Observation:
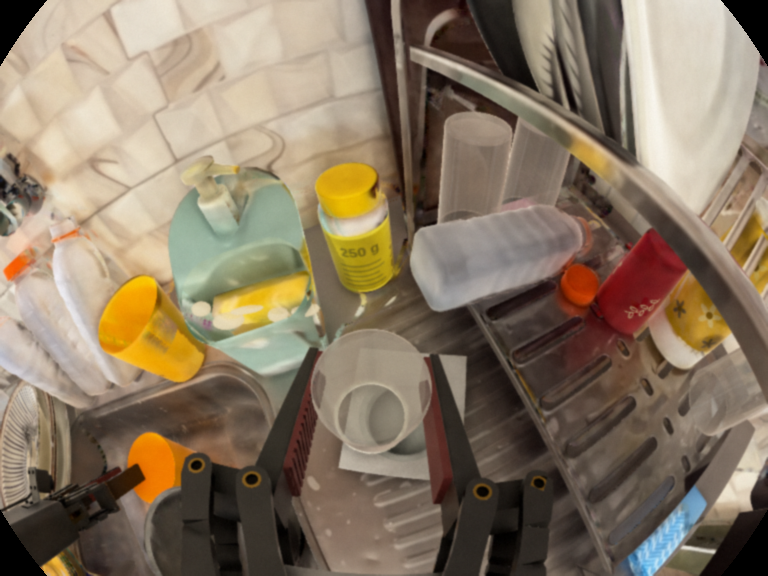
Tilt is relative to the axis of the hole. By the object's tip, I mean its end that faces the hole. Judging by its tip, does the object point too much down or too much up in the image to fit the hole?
up
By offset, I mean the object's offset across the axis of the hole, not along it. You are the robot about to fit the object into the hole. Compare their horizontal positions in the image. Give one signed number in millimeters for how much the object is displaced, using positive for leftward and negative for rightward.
+27 mm
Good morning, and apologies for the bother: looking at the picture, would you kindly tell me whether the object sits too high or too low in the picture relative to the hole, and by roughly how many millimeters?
Too low, by 1 mm
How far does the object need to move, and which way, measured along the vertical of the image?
1 mm toward the top
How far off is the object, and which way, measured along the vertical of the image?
1 mm toward the bottom
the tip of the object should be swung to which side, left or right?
right
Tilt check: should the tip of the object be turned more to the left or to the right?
right
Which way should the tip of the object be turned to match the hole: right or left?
Right
